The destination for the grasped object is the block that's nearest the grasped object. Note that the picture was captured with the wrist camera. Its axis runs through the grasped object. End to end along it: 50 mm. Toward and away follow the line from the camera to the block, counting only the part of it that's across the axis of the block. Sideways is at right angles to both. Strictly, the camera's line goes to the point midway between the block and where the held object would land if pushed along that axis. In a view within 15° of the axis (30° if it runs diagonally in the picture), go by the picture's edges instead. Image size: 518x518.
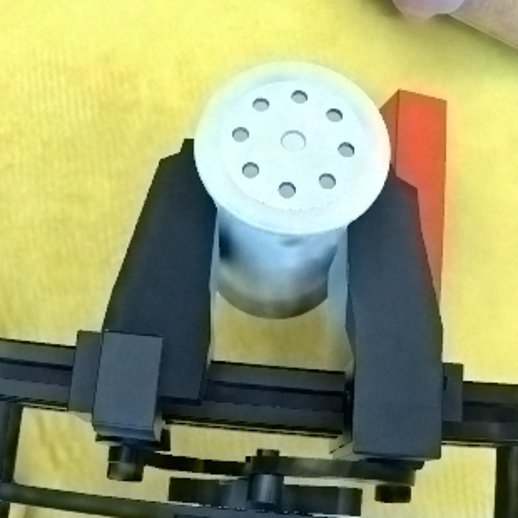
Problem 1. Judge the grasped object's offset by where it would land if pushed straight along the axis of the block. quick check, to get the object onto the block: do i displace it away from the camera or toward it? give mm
away from the camera, 28.8 mm

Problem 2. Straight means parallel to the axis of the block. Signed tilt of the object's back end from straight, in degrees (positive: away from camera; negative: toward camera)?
-5°

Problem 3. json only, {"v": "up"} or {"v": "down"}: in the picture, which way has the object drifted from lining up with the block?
{"v": "up"}

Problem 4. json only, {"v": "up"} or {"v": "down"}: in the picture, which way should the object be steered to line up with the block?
{"v": "down"}

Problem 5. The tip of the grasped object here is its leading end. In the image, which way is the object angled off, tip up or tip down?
Tip down
